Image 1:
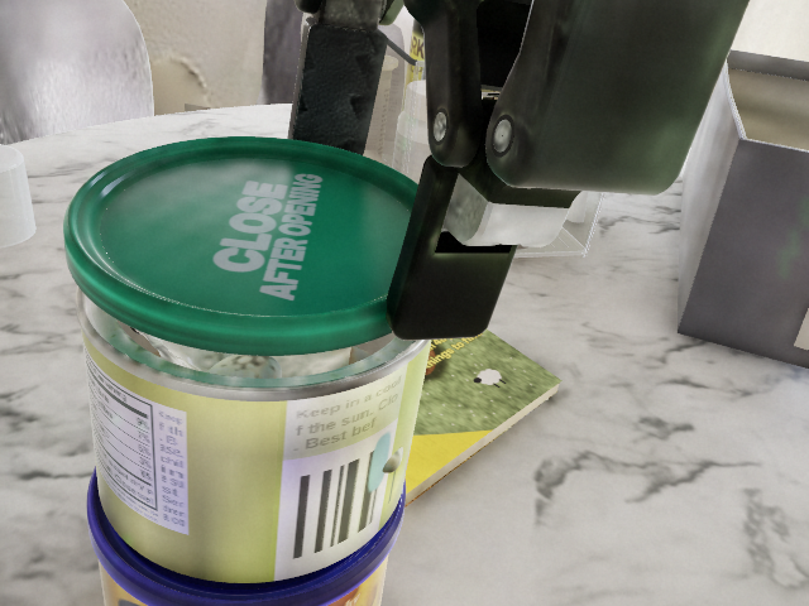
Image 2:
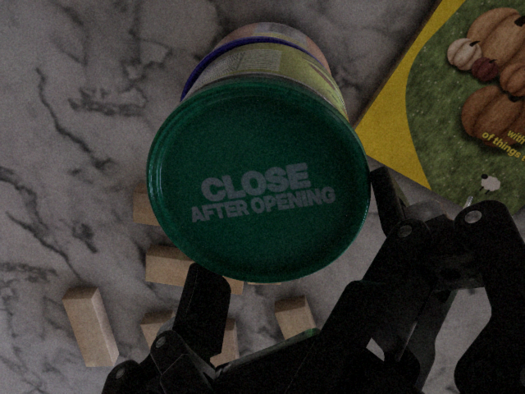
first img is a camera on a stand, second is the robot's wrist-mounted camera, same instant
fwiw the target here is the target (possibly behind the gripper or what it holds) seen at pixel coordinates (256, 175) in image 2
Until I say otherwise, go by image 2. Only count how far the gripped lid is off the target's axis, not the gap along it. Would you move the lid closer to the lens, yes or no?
No
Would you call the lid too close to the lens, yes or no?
Yes
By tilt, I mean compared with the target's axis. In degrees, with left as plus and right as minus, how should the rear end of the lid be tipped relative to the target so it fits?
-3°
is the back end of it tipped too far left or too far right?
left
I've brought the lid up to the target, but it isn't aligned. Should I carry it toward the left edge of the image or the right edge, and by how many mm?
The left edge, 1 mm
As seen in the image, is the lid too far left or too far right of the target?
Too far right
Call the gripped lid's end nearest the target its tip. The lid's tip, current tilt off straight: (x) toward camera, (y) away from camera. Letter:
x
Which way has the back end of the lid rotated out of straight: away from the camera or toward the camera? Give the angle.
Away from the camera, 2°
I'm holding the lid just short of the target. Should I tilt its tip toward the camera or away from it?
Away from the camera.
